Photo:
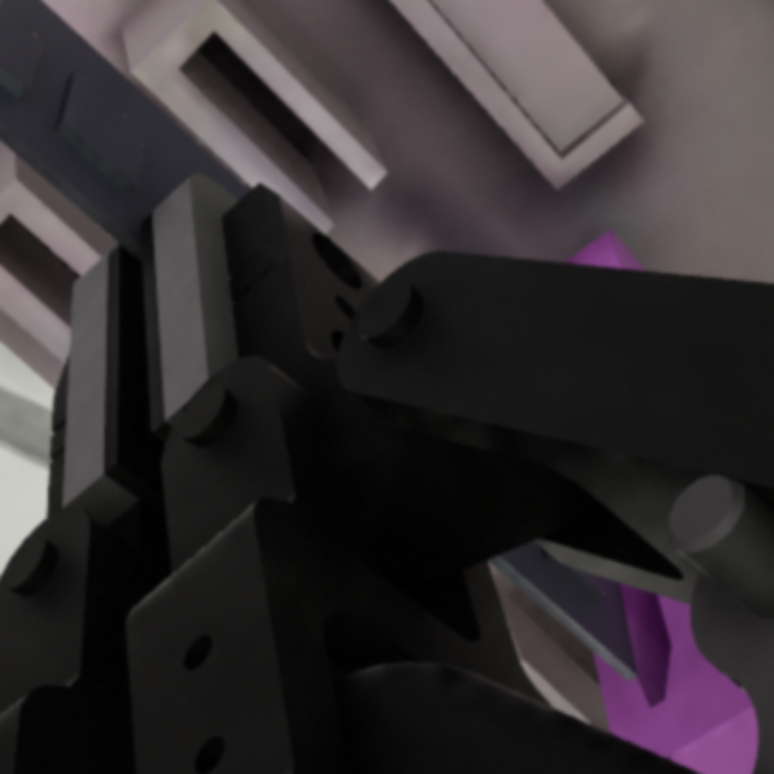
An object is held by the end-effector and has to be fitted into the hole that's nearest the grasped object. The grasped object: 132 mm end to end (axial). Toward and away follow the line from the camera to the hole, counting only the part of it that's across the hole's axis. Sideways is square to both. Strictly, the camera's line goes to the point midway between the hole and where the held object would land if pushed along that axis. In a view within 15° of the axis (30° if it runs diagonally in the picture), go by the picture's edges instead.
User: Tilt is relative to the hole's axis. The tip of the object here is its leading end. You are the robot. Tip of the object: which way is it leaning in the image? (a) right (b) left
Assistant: a
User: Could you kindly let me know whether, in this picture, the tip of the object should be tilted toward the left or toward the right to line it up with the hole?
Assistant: The tip should be tilted toward the left.
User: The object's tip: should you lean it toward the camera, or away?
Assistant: away
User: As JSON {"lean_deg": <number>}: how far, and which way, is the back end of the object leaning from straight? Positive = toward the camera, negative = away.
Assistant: {"lean_deg": -2}
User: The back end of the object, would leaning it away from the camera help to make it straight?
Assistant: No
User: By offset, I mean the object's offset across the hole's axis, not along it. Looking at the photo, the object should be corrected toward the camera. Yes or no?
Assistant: No
